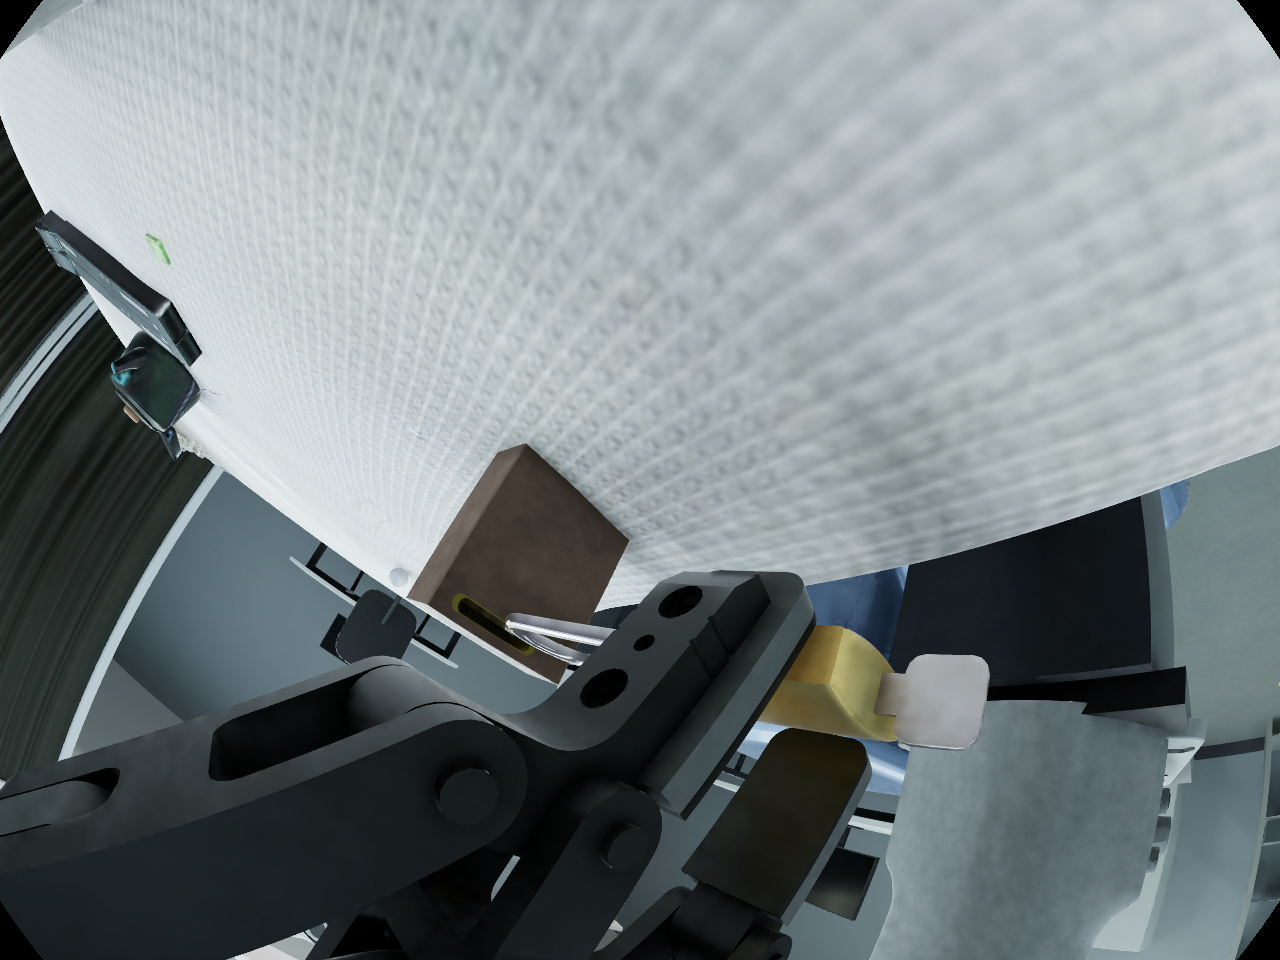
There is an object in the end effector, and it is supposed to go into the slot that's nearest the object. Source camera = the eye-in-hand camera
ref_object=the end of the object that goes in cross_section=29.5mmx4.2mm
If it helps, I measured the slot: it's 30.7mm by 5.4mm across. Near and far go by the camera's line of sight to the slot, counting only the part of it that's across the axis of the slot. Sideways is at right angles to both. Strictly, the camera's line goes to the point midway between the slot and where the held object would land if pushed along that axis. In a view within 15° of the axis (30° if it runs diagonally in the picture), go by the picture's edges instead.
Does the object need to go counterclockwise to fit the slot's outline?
No

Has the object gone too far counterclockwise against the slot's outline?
Yes

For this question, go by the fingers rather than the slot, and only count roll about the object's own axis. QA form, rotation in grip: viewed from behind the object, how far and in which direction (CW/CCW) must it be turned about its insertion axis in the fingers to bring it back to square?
21° CW

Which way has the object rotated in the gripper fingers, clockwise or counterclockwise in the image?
Counterclockwise

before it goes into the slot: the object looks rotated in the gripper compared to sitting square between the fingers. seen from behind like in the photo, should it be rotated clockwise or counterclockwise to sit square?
clockwise
